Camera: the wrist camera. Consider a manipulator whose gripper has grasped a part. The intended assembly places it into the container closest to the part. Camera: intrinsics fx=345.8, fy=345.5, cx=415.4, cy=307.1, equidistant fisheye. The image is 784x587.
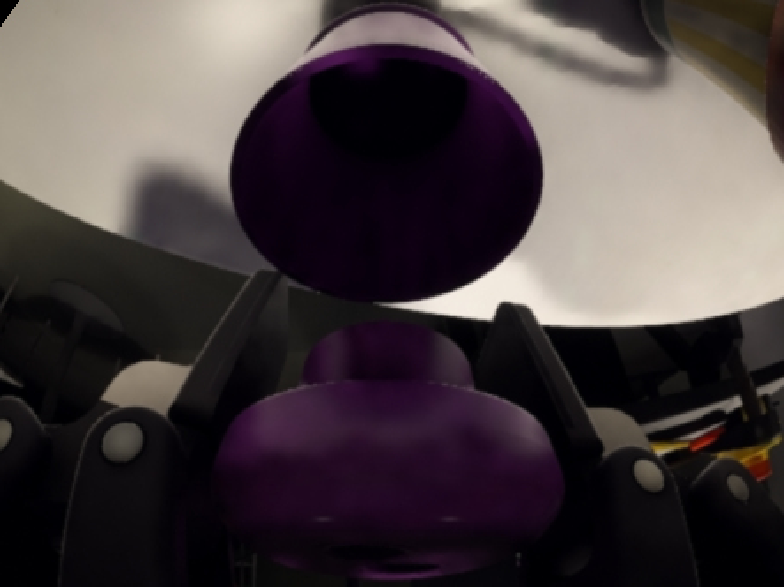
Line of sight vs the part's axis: 51°
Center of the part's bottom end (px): [386, 385]
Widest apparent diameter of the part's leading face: 168 px
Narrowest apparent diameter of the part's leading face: 108 px
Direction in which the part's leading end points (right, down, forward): [-0.05, -0.61, 0.79]
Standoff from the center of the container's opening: 13.0 mm
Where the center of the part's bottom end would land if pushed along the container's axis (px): [385, 322]
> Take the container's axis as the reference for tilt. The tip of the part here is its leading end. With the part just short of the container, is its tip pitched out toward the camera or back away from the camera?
Back away from the camera
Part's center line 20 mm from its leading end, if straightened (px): [390, 502]
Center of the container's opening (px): [386, 206]
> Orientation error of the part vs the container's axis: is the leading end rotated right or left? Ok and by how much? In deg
1° right
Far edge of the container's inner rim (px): [386, 299]
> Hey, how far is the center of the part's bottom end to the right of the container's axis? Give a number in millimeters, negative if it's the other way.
-0.1
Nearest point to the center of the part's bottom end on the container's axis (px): [386, 280]
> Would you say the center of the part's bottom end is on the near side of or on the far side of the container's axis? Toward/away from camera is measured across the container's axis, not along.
Far side
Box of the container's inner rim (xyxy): [242, 58, 531, 298]
